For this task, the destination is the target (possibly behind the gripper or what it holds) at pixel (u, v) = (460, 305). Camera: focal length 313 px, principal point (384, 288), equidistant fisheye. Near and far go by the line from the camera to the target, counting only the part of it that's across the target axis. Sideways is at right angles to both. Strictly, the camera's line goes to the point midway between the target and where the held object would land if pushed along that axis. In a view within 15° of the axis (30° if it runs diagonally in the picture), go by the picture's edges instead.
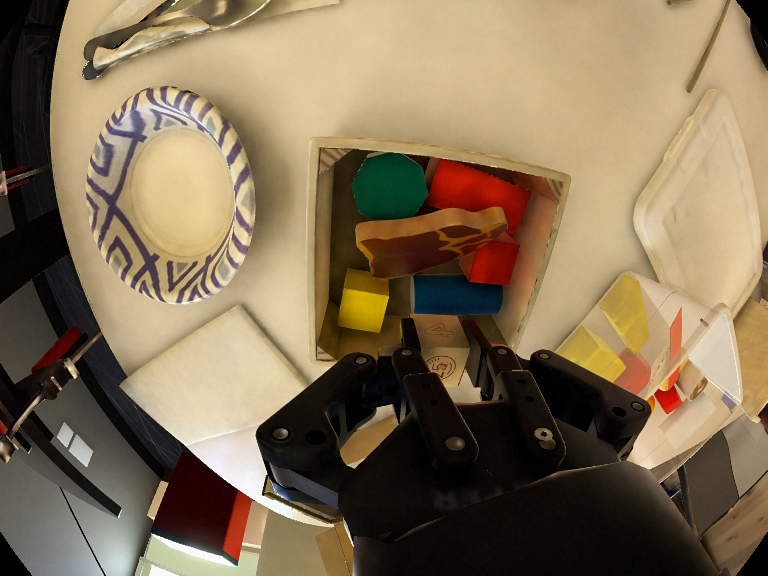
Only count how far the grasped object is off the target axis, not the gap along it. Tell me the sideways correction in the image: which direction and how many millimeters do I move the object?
Right, 24 mm
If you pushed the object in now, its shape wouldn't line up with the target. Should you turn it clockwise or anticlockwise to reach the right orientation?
Turn it anticlockwise.
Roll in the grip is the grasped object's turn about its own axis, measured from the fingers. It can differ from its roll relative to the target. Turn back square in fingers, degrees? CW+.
-5°
